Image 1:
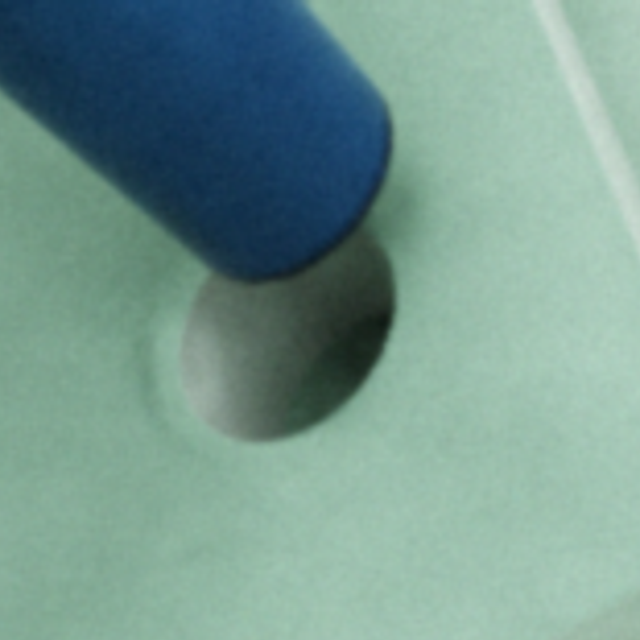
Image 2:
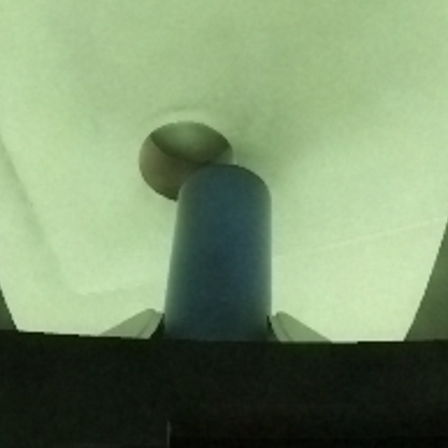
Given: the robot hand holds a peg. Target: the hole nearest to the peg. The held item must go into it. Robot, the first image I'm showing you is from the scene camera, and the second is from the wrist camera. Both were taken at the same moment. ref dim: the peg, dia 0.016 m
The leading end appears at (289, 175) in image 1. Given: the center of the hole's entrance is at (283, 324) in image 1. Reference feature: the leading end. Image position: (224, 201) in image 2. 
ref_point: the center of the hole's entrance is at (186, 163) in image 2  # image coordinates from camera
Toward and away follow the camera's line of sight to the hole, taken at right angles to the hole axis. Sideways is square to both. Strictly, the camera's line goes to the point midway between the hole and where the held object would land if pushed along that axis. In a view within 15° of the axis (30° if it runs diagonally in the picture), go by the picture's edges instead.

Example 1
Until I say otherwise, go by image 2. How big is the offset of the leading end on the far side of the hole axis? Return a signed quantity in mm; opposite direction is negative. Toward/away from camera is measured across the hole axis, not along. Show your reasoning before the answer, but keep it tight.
Image 2: leading end at (224, 201), hole at (186, 163)
Image 1: leading end at (289, 175), hole at (283, 324)
Let g be the gap along the axis, d the offset away from image 2's camera, and s the offset to the right in image 2
s ≈ 7.1 mm
In image 2 it looks 5.8 mm out along the axis: 0.54 g + 0.84 d - 0.03 s = 5.8
In image 1 it looks 5.8 mm out along the axis: 0.69 g - 0.52 d + 0.5 s = 5.8
Solving: g = 5.8 mm, d = 3.4 mm
Answer: 3.4

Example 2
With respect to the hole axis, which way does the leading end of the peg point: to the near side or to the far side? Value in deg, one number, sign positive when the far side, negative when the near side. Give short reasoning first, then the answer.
Leading end at (224, 201)
30 mm back along its center line: (218, 309)
If it were straight, that would be at (217, 312)
The difference has a component of 2.7 px to the near side
At about 5.04 px/mm, that's 2.7 / 5.04 = 0.5 mm
Its tail end leans asin(0.5 / 30) = 1° that way, so its leading end points to the far side
Answer: 1
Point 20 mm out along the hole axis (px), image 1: (96, 159)
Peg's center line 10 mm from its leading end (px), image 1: (197, 83)
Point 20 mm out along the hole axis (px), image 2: (178, 229)
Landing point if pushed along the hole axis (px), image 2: (226, 183)
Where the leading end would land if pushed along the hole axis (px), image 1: (334, 222)

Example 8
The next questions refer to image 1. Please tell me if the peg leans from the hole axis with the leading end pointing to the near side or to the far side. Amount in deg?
1° to the near side
